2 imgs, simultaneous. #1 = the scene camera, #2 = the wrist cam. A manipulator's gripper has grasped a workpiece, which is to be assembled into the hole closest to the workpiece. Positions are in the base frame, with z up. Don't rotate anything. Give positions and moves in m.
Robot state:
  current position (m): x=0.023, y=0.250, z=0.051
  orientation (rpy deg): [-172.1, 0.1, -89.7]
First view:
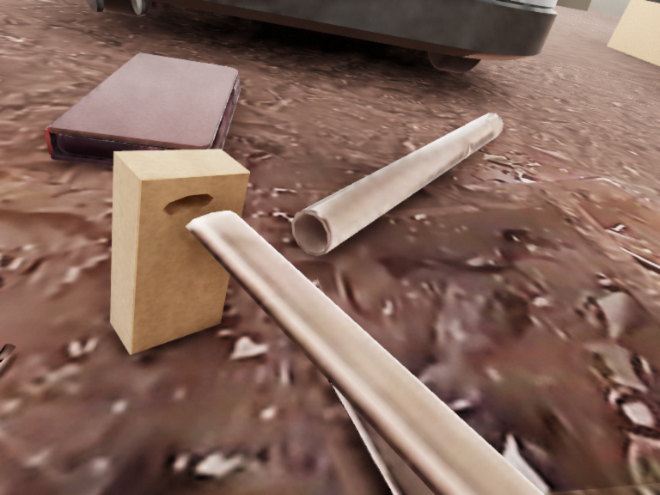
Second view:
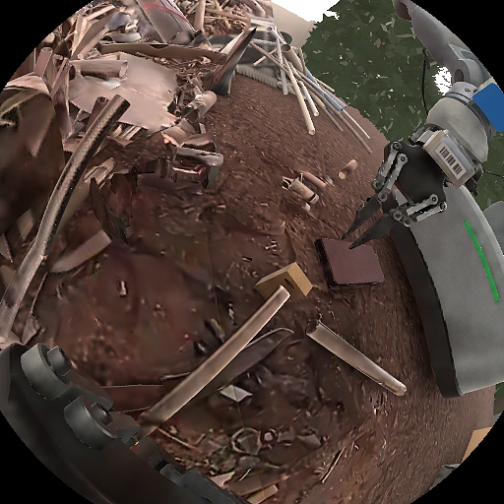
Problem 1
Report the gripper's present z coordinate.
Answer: 0.051
